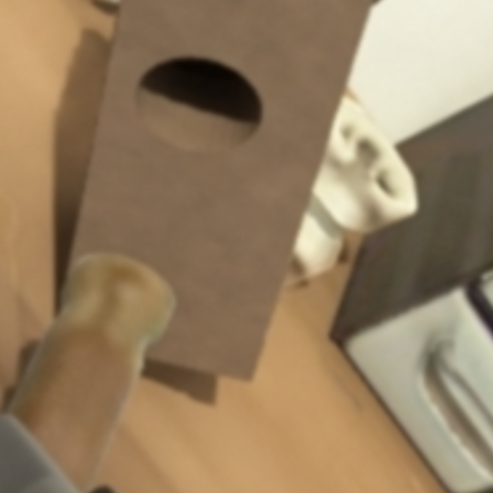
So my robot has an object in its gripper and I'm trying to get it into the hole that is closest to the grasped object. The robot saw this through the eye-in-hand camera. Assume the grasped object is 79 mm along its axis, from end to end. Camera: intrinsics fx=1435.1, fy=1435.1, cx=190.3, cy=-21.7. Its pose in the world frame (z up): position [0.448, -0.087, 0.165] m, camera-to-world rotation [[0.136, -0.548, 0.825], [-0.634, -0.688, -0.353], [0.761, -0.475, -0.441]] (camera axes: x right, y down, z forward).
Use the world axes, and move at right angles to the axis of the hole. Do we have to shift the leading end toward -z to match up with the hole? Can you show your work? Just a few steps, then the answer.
Move to the right ≈ 4.8 mm, along [0.00, -0.76, 0.64]
Move further from the camera ≈ -5.9 mm, along [0.00, -0.64, -0.76]
z: 4.8 × 0.64 + -5.9 × -0.76 = 7.6 mm
Answer: No
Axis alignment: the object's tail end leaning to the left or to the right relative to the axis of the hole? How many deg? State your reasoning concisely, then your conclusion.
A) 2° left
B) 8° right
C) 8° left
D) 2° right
Leading end at (125, 284)
20 mm back along its center line: (77, 397)
If it were straight, that would be at (98, 396)
The difference has a component of 20.5 px to the left
At about 7.72 px/mm, that's 20.5 / 7.72 = 2.7 mm
Its tail end leans asin(2.7 / 20) = 8° that way, so its leading end points to the right
Answer: C
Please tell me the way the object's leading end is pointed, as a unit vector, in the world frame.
[0.99, -0.05, 0.14]
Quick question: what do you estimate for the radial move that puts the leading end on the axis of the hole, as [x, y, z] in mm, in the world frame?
[0.0, 0.2, 7.6]
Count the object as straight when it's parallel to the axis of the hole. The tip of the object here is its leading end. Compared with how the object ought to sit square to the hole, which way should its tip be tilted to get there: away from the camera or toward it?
Away from the camera
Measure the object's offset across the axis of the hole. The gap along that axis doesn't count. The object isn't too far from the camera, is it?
Yes, it is.
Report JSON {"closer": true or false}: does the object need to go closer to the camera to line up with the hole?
{"closer": true}
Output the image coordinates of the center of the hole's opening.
(198, 105)
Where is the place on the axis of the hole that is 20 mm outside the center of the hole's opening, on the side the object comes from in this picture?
(180, 190)
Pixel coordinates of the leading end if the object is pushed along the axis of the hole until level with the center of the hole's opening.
(162, 126)
